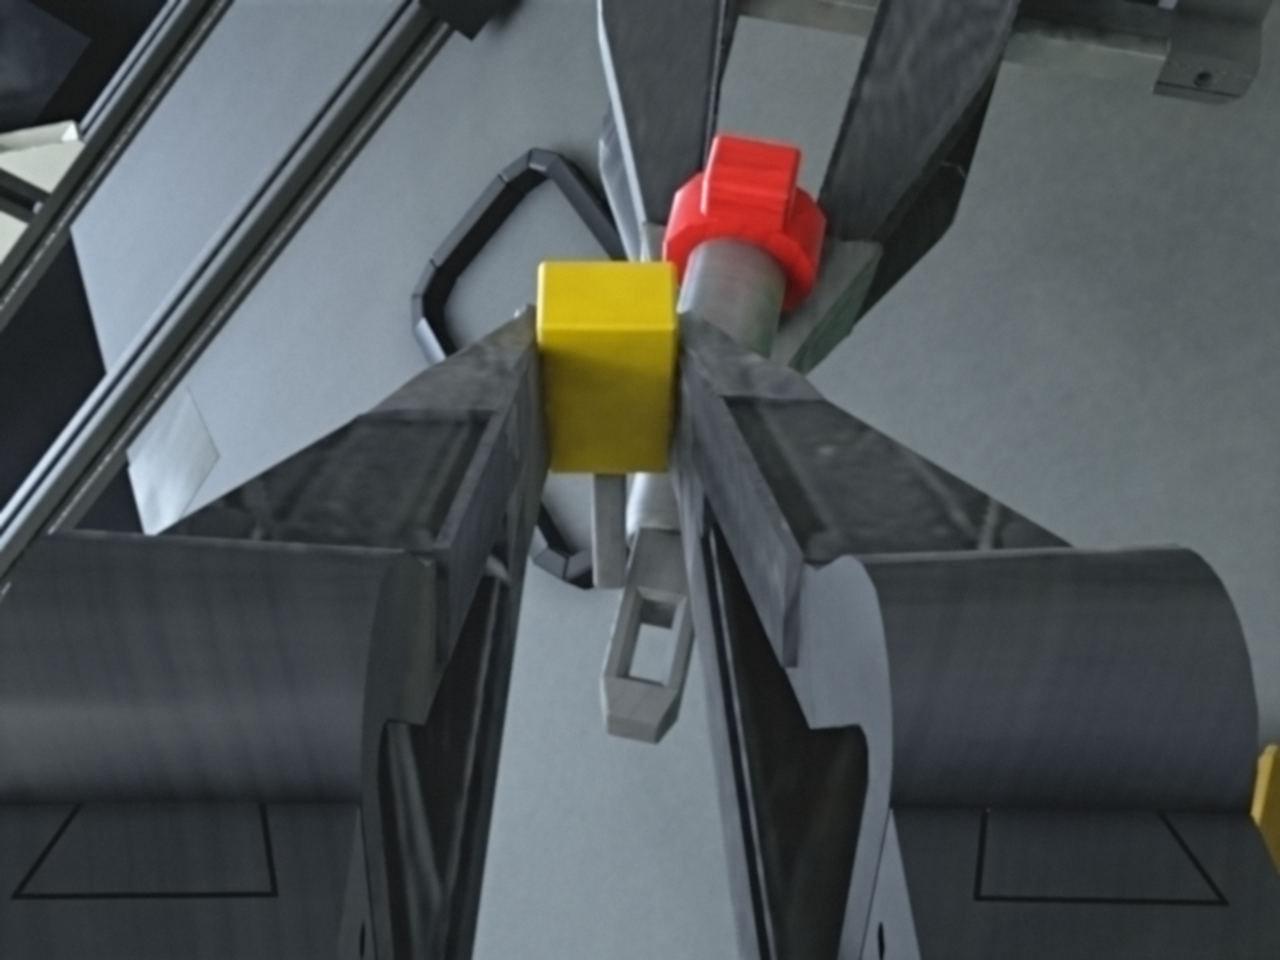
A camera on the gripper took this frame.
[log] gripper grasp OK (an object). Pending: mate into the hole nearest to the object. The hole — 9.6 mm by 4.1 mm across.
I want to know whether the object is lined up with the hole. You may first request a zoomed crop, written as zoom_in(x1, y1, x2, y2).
zoom_in(460, 390, 820, 750)
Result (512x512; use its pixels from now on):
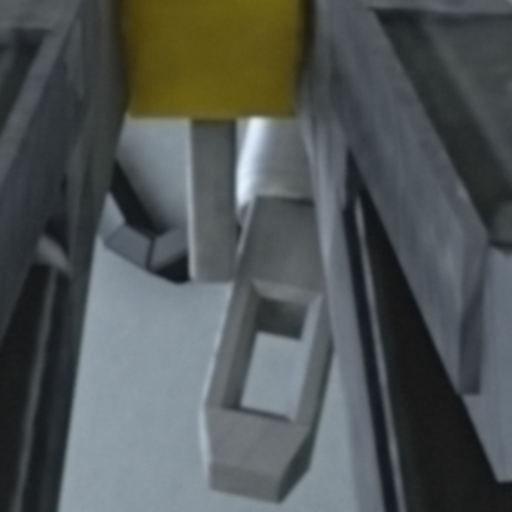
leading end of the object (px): [213, 264]
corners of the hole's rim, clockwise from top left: [257, 286], [313, 298], [288, 414], [229, 402]
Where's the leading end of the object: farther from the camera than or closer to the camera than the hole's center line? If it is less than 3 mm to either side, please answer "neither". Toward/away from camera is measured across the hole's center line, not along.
farther
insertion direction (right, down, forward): [-0.02, 0.49, 0.87]
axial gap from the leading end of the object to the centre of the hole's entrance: 1.6 mm
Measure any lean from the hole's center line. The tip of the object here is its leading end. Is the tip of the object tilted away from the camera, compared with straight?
No
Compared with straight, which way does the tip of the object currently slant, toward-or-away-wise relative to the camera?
Toward the camera
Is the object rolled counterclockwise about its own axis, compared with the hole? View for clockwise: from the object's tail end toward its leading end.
yes
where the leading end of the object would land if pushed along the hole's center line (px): [213, 273]
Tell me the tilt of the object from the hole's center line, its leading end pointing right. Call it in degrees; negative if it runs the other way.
0
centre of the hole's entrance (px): [272, 349]
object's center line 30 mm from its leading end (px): [211, 37]
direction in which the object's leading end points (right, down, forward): [-0.01, 0.56, 0.83]
